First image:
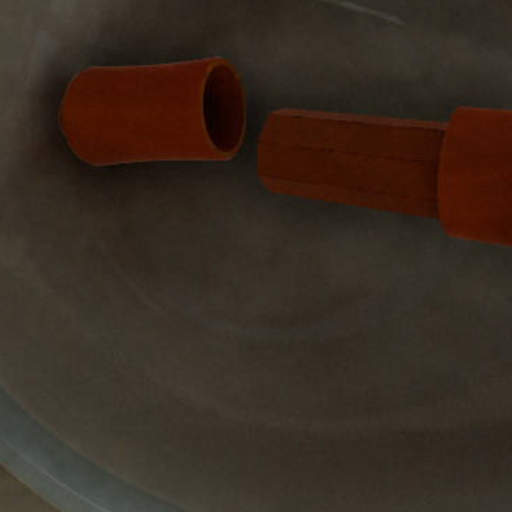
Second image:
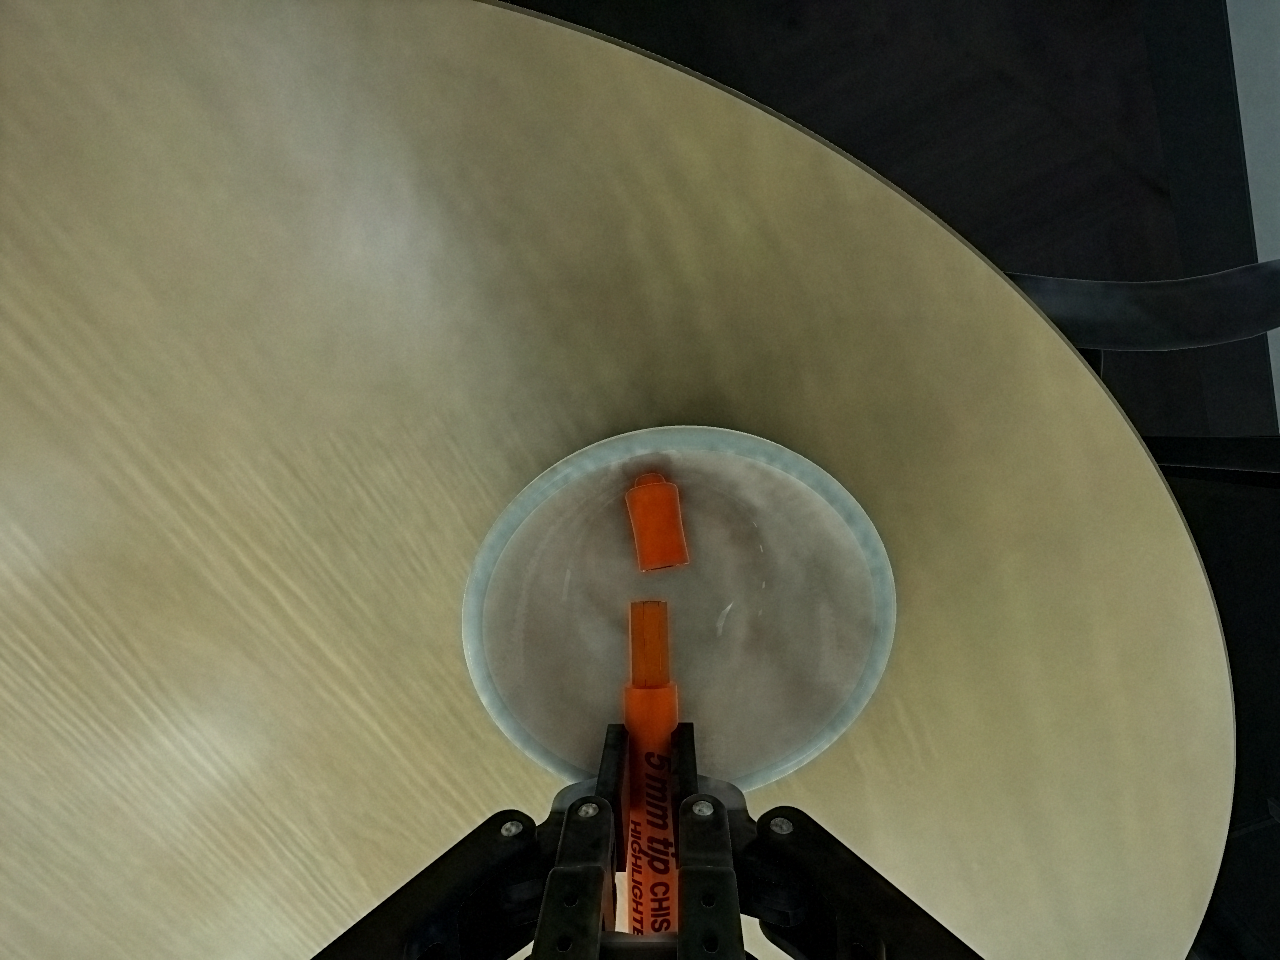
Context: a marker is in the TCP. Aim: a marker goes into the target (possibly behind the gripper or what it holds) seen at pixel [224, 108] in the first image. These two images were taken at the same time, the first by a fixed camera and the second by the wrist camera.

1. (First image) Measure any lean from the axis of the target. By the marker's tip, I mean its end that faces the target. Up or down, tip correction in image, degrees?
Down 7.6°
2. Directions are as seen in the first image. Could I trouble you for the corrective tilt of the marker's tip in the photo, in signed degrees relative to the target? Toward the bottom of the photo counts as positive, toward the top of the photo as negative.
+7.6°
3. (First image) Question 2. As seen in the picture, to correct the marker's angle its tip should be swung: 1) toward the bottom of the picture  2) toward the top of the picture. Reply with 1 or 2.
1
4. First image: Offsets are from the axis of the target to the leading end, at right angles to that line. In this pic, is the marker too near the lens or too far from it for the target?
Too near
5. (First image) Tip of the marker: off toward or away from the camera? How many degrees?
Away, 3.1°
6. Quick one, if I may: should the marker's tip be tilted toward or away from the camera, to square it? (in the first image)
Toward
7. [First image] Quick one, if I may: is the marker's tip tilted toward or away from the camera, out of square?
Away
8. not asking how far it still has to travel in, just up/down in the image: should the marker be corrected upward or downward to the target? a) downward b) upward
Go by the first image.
b
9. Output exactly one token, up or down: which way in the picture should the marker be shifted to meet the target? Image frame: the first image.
up
